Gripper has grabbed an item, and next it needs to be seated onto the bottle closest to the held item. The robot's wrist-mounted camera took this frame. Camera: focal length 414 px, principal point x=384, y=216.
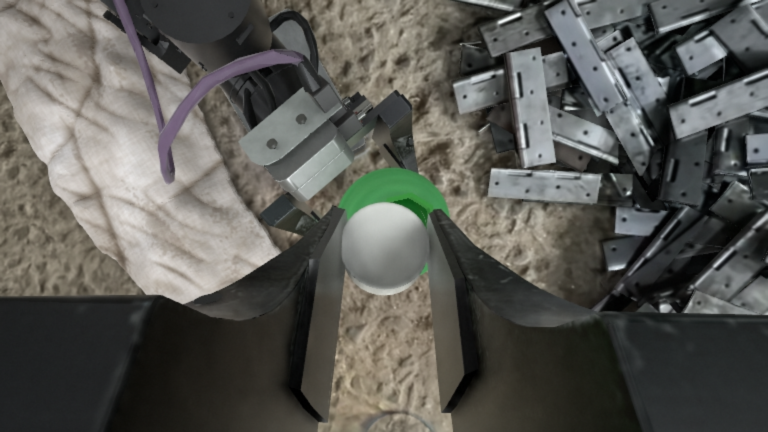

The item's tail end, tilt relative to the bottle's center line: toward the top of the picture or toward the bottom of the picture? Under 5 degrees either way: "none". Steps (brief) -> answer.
Leading end at x=384, y=254
10 mm back along its center line: x=384, y=247
If it were straight, that would be at x=384, y=256
The difference has a component of 8.7 px toward the top of the picture
At about 2.94 px/mm, that's 8.7 / 2.94 = 3.0 mm
Its tail end leans asin(3.0 / 10) = 17° that way, so its leading end points toward the bottom of the picture
Answer: up
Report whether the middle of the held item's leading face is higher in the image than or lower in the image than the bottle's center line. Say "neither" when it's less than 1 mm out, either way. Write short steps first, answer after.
Leading end at x=384, y=254, bottle at x=406, y=224
Gap along the axis ≈ 7.4 mm
Pushed straight on, it lands at x=383, y=252
Its miss has a component of 28.7 px toward the bottom of the picture
Scale that way ≈ 2.61 px/mm
Offset = 28.7 / 2.61 = 11.0 mm
Answer: lower
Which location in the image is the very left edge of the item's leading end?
x=342, y=254
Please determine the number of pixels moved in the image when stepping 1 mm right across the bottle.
2.6
